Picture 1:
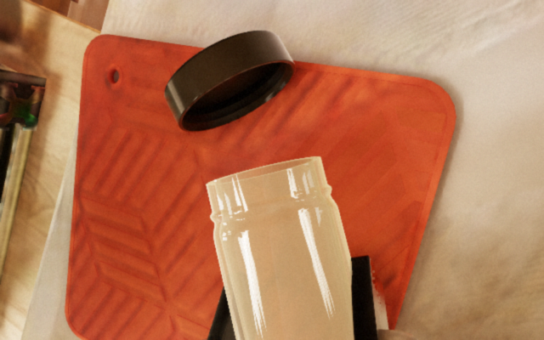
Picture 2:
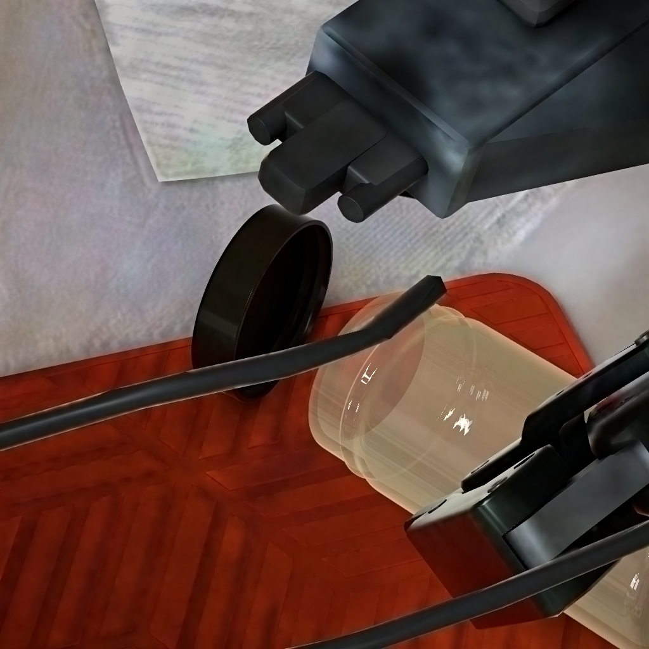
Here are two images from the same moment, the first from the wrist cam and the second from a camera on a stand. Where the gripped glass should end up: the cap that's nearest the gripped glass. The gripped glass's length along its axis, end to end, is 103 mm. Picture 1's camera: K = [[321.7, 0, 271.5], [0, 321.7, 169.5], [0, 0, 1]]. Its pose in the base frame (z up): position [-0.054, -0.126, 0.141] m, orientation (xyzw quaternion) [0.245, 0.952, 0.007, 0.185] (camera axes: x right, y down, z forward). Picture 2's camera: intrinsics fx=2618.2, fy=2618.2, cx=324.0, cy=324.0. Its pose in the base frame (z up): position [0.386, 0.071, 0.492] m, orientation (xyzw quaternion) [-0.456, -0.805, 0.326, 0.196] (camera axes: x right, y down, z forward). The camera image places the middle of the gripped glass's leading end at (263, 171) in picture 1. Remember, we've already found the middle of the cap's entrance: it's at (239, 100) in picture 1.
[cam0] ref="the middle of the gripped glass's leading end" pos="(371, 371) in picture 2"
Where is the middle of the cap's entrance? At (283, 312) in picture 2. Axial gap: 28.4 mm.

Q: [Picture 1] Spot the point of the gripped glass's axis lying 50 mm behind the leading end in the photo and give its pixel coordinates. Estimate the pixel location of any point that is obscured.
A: (294, 301)

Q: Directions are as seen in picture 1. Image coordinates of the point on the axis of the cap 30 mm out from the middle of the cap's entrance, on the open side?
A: (276, 169)

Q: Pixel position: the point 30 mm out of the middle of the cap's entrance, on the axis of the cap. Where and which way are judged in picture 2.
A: (388, 357)

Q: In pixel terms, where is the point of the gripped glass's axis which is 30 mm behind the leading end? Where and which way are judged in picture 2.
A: (462, 427)

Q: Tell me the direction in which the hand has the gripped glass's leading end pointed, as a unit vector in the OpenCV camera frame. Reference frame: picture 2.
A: [-0.72, -0.44, 0.54]

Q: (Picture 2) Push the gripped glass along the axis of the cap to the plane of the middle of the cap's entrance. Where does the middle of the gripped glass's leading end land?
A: (272, 327)

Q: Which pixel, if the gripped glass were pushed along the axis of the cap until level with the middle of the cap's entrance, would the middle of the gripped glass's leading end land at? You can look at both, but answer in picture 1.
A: (229, 107)

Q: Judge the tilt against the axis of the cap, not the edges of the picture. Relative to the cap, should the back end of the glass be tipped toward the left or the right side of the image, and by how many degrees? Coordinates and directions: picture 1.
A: Toward the right side, 15 degrees

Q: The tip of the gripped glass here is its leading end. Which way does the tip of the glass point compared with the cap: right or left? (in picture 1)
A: Right

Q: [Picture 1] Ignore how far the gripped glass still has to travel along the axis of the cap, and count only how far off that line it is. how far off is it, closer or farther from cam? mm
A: farther, 3 mm

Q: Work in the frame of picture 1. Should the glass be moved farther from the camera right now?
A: No

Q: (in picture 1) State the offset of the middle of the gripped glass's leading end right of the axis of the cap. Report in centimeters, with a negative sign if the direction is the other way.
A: -0.5

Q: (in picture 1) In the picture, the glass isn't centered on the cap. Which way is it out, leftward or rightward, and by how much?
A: Leftward, 5 mm
